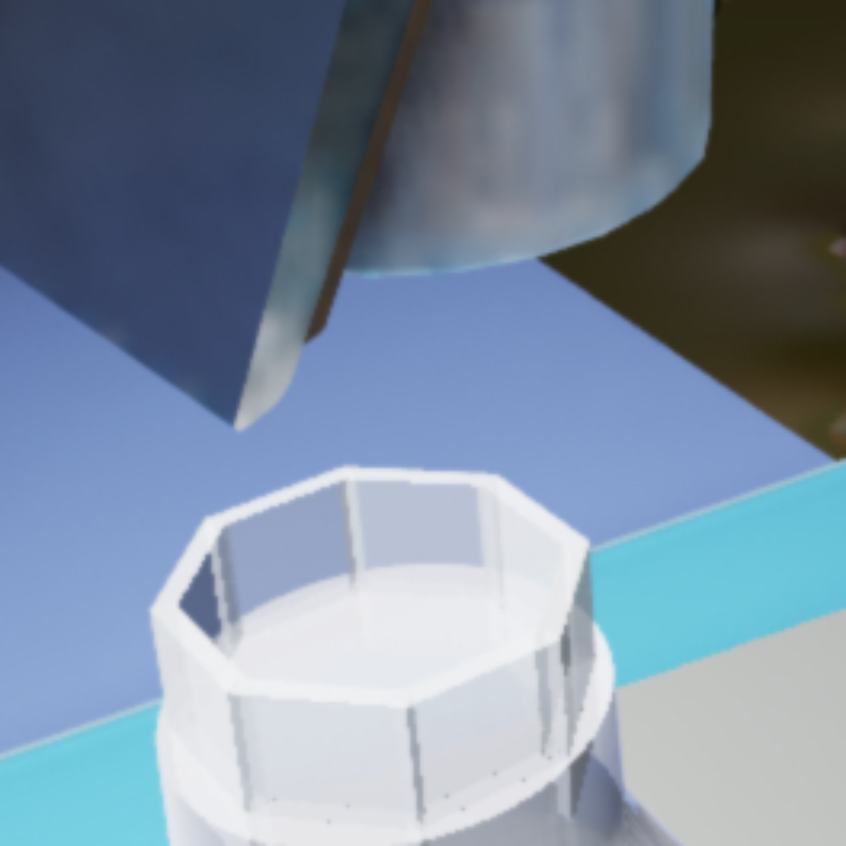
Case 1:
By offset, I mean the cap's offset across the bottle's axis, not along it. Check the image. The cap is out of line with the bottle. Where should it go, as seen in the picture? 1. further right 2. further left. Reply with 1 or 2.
2

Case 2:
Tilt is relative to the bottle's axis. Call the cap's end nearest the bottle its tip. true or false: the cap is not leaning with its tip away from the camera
false

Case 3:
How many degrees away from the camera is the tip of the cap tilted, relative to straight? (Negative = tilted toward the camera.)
2°

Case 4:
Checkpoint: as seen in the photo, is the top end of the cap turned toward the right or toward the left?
right

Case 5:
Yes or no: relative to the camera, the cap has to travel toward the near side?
No
